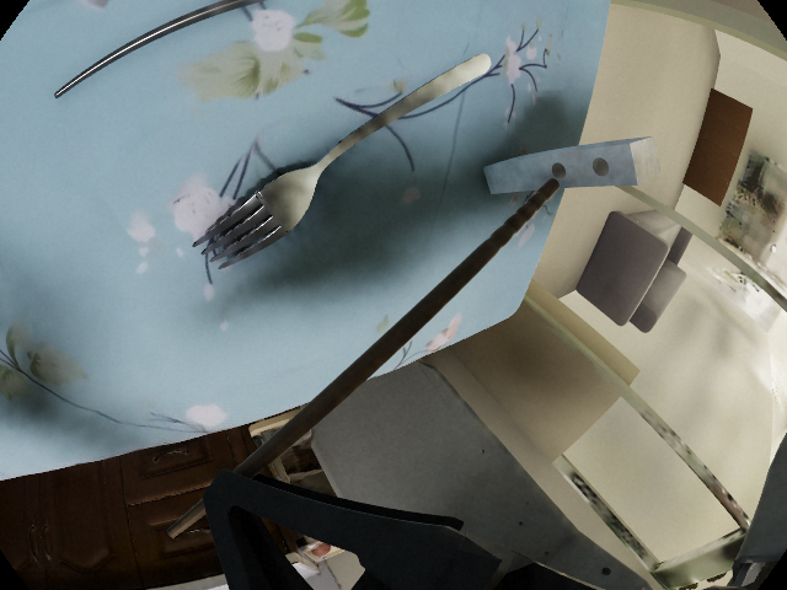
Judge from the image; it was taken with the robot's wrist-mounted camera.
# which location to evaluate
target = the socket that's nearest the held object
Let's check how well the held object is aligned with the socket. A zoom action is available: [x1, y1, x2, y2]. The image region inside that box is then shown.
[480, 120, 610, 250]
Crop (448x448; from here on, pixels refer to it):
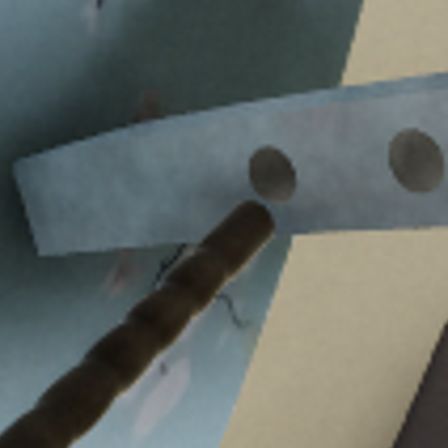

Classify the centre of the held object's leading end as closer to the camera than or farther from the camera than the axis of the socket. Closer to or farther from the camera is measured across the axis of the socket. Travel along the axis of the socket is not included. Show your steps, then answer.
Leading end at (255, 219), socket at (272, 175)
Gap along the axis ≈ 3.6 mm
Pushed straight in, it lands at (267, 214)
Its miss has a component of 19.0 px farther from the camera
Scale that way ≈ 4.67 px/mm
Offset = 19.0 / 4.67 = 4.1 mm
So: Farther

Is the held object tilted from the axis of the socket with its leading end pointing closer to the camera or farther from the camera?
Farther

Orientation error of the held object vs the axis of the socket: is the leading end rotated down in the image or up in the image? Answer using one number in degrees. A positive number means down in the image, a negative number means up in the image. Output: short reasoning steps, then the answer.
Leading end at (255, 219)
50 mm back along its center line: (102, 374)
If it were straight, that would be at (45, 308)
The difference has a component of 82.4 px down in the image
At about 7.55 px/mm, that's 82.4 / 7.55 = 10.9 mm
Its tail end leans asin(10.9 / 50) = 13° that way, so its leading end points up in the image
So: -13

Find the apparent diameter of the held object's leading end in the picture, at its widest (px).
49 px

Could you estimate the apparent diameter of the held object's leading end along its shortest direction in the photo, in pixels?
37 px

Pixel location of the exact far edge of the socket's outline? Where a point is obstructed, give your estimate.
(251, 184)

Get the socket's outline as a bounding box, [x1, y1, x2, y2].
[248, 146, 296, 204]

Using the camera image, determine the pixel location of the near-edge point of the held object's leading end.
(273, 212)

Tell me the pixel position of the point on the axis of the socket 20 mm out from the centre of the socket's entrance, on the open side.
(199, 202)

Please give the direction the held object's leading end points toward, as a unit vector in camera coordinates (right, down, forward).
[0.71, -0.62, 0.34]
